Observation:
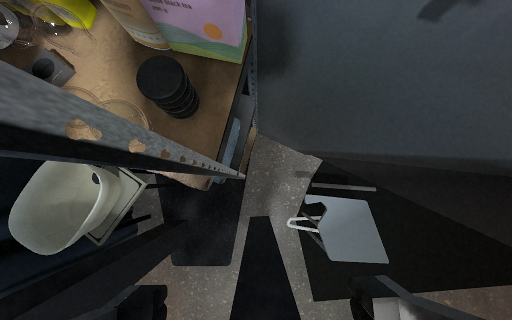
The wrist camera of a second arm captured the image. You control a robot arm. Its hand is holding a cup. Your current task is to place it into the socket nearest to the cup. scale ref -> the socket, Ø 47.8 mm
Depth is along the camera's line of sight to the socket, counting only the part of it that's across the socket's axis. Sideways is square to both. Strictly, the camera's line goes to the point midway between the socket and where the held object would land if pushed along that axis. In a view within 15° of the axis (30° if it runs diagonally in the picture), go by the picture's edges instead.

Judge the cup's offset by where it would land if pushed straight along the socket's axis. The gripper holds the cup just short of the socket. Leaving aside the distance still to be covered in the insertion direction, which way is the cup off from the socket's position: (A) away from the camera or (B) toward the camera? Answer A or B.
B
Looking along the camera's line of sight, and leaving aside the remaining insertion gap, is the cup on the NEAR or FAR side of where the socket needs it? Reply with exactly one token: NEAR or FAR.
NEAR
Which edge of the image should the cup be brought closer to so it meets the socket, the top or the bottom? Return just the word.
bottom
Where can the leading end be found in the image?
(25, 38)
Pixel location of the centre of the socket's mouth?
(43, 68)
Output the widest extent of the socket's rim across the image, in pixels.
23 px
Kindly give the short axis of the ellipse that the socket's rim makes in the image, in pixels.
20 px
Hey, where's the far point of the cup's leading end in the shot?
(16, 34)
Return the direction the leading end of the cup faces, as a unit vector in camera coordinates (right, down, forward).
[0.08, 0.16, 0.98]
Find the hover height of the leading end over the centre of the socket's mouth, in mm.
52 mm
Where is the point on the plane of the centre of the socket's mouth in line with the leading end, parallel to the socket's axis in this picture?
(57, 57)
